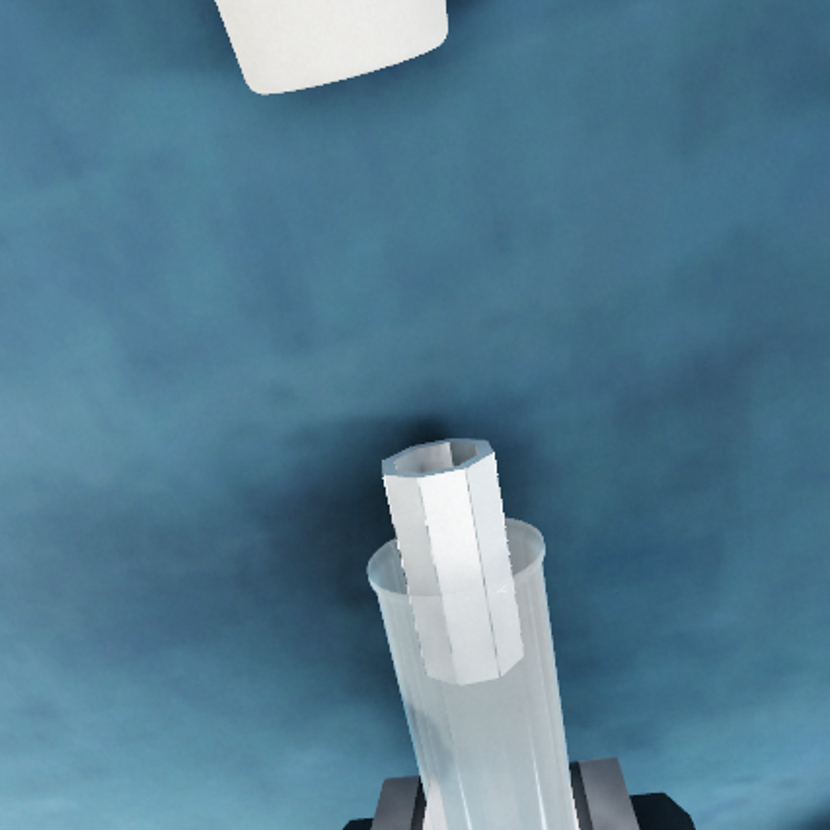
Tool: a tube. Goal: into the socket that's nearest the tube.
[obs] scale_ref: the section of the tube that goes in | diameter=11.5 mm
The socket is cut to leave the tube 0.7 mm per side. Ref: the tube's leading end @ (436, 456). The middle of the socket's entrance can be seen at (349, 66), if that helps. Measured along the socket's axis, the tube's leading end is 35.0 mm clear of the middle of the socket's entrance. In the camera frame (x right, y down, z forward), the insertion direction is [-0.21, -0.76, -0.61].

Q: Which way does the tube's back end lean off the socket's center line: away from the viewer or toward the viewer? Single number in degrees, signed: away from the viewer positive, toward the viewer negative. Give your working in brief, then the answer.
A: Leading end at (436, 456)
30 mm back along its center line: (480, 693)
If it were straight, that would be at (483, 654)
The difference has a component of 41.8 px toward the viewer
At about 5.98 px/mm, that's 41.8 / 5.98 = 7.0 mm
Its back end leans asin(7.0 / 30) = 13° that way, so its leading end points away from the viewer
So: -13
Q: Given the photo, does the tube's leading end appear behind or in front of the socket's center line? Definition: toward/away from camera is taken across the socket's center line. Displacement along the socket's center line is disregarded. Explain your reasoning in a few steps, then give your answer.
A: Leading end at (436, 456), socket at (349, 66)
Gap along the axis ≈ 35.0 mm
Pushed straight in, it lands at (342, 64)
Its miss has a component of 4.6 px away from the viewer
Scale that way ≈ 1.26 px/mm
Offset = 4.6 / 1.26 = 3.7 mm
So: behind
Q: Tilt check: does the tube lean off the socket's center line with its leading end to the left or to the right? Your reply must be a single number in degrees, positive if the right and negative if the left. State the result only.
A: 3
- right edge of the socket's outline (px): (438, 42)
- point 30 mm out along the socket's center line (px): (434, 430)
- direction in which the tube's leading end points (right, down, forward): [-0.18, -0.89, -0.41]
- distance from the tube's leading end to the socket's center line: 3.7 mm
